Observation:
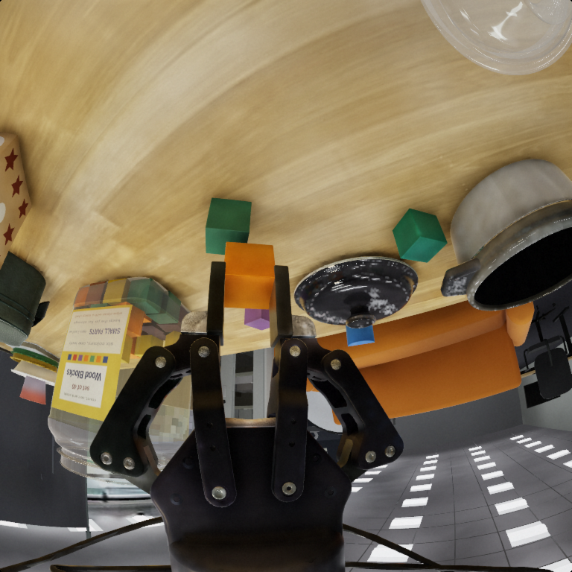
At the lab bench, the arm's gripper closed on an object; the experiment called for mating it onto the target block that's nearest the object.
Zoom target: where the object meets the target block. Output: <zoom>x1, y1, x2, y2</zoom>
<zoom>190, 180, 350, 340</zoom>
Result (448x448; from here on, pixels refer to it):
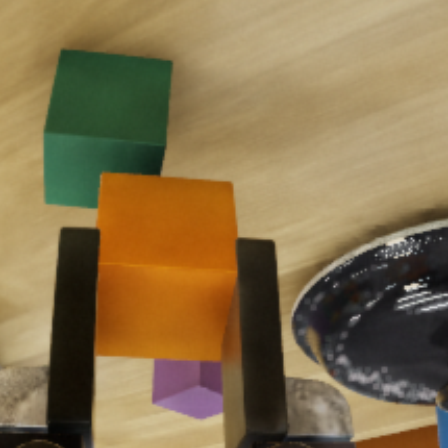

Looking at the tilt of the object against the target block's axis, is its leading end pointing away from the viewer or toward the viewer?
away

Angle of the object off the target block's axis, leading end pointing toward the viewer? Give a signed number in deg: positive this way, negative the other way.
-14

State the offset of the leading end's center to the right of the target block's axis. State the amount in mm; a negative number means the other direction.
13.6

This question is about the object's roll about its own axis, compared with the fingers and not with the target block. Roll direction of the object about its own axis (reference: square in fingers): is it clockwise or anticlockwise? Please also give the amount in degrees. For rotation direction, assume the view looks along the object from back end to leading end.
0°

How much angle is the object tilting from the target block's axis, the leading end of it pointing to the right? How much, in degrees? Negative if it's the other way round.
-2

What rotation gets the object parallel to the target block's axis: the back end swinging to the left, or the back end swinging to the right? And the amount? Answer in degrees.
left, 2°

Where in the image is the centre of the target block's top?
[101, 177]

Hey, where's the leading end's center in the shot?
[161, 223]

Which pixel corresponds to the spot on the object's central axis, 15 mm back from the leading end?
[161, 276]

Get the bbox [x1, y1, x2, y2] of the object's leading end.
[96, 170, 233, 271]

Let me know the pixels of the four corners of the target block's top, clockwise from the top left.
[41, 133], [167, 145], [154, 216], [43, 205]

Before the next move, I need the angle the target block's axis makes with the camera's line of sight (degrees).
53°

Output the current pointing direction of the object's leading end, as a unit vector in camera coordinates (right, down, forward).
[-0.10, -0.74, 0.66]

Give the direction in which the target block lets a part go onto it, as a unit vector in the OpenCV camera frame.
[-0.02, -0.88, 0.48]

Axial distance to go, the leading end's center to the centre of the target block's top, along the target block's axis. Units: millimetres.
11.1 mm

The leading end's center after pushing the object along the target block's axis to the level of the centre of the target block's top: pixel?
[164, 181]
